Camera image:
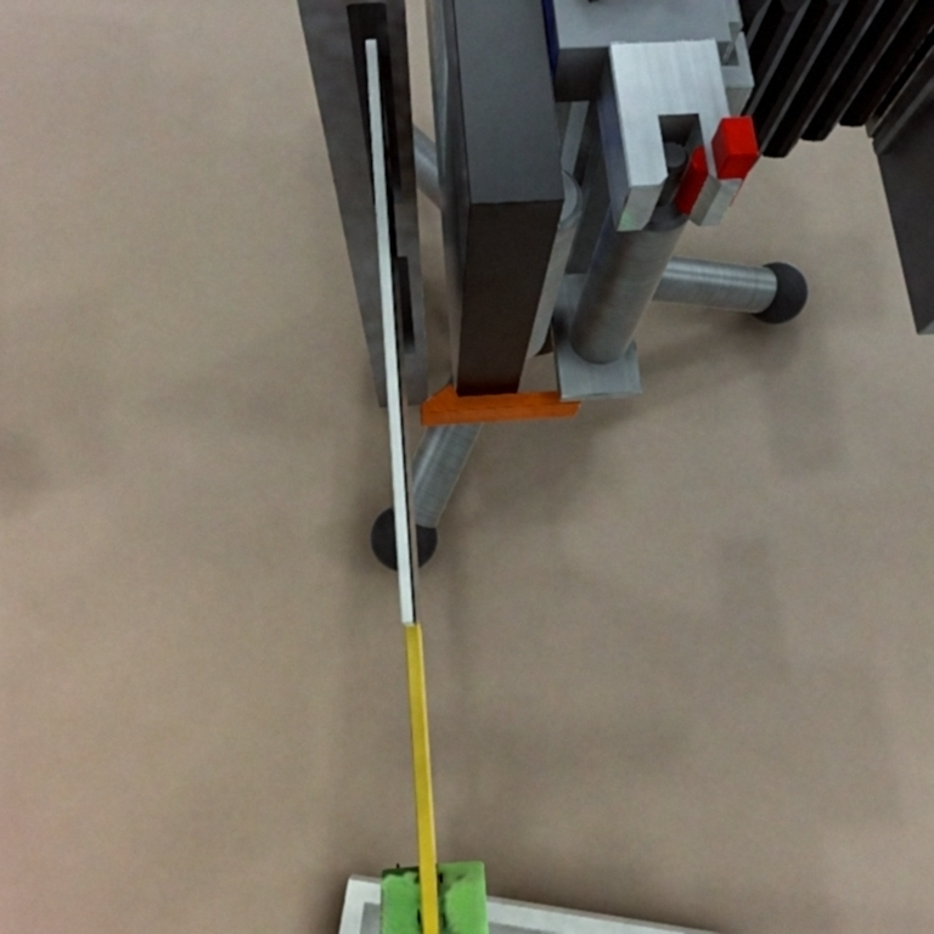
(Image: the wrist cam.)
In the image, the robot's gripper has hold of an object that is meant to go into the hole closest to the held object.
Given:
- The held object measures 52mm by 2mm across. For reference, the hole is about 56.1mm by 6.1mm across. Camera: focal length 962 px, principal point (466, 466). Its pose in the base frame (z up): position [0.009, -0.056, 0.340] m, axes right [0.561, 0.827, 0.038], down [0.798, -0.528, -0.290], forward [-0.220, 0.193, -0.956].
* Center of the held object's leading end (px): (381, 131)
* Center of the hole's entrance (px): (378, 119)
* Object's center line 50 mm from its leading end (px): (399, 401)
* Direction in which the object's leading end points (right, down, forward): [-0.08, -0.98, 0.20]
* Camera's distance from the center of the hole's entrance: 18.6 cm
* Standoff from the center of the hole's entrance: 3.7 mm
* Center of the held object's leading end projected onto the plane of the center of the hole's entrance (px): (380, 113)
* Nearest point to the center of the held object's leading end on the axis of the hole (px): (379, 136)

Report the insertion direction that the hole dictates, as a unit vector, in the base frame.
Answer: [-0.87, 0.49, 0.00]

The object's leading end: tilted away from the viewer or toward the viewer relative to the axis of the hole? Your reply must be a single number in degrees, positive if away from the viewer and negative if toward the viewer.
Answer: -5

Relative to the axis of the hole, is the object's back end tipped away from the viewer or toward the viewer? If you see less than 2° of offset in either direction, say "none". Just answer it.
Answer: Away

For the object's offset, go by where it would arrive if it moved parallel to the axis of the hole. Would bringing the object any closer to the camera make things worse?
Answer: Yes

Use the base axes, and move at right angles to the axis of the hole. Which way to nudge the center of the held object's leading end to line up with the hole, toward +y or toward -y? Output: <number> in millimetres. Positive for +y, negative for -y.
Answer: -0.4

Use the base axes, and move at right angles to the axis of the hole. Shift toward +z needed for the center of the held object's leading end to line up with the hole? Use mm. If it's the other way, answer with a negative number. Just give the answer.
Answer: -1.5

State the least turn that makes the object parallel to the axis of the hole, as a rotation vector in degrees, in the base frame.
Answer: [-3, -5, 0]
